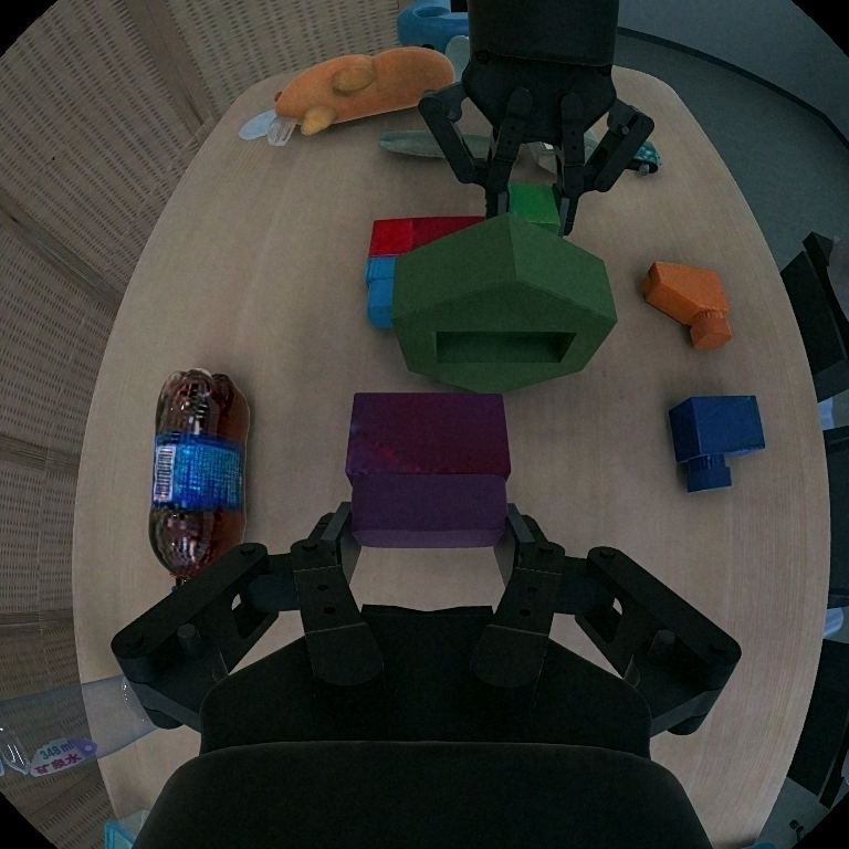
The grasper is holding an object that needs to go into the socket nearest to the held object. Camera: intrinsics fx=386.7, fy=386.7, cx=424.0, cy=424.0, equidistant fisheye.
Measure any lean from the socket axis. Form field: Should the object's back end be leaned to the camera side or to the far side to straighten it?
The back end should be leaned 16° to the far side.
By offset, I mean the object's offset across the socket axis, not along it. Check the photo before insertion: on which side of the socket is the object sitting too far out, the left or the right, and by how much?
The left, 34.6 mm
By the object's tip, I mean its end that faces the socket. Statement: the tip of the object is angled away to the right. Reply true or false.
false
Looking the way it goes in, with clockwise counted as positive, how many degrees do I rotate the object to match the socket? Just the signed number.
-5
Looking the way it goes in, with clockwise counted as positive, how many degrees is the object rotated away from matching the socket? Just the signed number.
+5
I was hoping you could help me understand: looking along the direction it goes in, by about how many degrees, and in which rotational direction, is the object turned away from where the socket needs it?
5° clockwise
